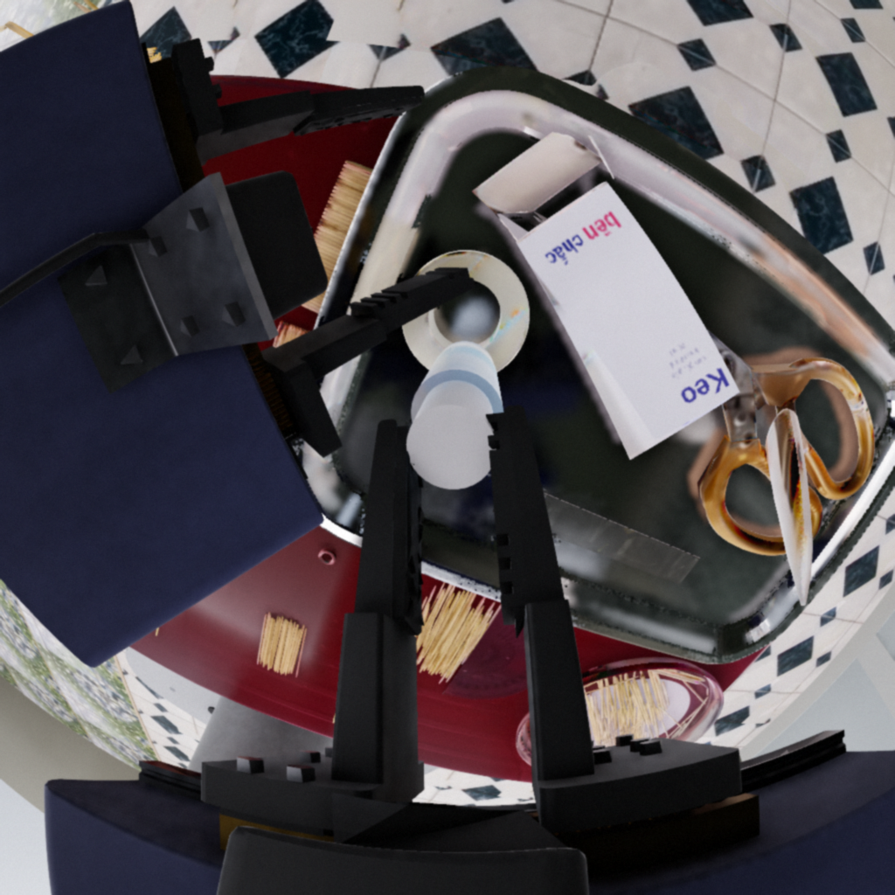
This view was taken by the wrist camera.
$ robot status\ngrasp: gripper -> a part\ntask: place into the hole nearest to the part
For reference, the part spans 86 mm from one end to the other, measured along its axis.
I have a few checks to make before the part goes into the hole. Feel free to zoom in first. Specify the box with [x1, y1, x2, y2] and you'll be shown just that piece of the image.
[290, 220, 580, 510]
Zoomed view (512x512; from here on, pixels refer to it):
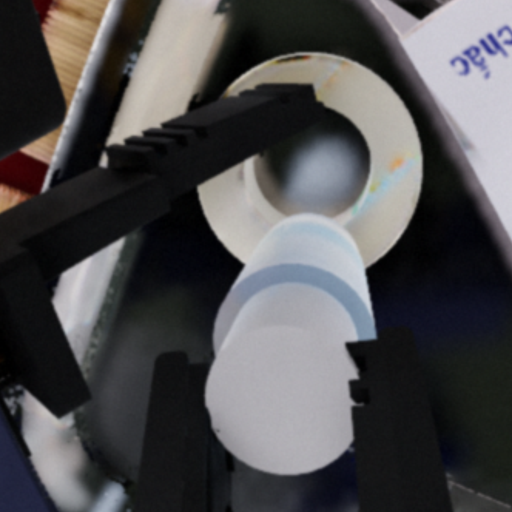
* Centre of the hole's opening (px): [307, 170]
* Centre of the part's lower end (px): [309, 263]
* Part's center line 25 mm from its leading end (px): [305, 287]
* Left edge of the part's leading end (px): [258, 262]
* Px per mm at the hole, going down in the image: 4.8
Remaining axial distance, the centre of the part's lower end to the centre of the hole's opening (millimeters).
Hard to tell from nearly end-on: about 0 to 12 mm. A side view would settle it.
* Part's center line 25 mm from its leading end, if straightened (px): [302, 297]
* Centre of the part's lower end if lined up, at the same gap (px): [306, 173]
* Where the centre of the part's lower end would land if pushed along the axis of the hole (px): [310, 258]
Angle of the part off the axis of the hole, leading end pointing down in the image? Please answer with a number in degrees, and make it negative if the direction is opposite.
4
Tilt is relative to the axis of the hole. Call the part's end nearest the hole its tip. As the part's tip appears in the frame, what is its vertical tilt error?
Tip tilted down
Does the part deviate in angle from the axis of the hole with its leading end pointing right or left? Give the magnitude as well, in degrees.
1 degree left
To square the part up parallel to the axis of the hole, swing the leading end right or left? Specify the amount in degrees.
1 degree right
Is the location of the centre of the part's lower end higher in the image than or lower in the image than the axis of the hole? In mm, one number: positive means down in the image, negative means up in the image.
19
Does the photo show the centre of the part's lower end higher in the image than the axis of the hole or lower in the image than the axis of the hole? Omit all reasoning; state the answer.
Lower
